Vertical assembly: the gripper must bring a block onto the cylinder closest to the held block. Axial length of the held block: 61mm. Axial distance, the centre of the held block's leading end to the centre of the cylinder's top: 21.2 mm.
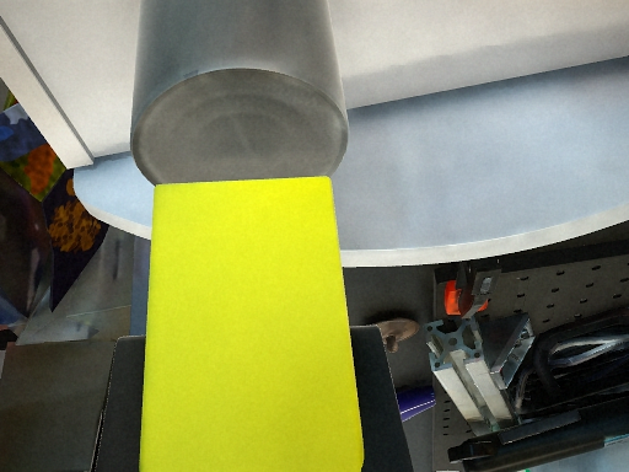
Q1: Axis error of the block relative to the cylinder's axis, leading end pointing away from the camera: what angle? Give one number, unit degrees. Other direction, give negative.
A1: 0
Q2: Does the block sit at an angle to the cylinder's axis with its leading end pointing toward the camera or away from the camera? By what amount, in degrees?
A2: 0°
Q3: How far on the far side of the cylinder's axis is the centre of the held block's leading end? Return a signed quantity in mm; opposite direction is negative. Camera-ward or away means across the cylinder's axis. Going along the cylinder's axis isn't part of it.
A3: -2
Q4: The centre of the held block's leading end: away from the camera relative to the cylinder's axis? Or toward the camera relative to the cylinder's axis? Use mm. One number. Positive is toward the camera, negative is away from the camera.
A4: 2
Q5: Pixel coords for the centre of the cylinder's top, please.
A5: [241, 147]
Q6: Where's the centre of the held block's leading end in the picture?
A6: [247, 228]
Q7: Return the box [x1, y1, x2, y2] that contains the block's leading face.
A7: [153, 173, 331, 274]
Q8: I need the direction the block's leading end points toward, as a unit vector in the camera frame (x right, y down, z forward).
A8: [-0.08, -0.82, 0.56]
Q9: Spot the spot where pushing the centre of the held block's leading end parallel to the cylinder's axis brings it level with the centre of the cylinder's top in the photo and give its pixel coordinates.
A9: [243, 141]
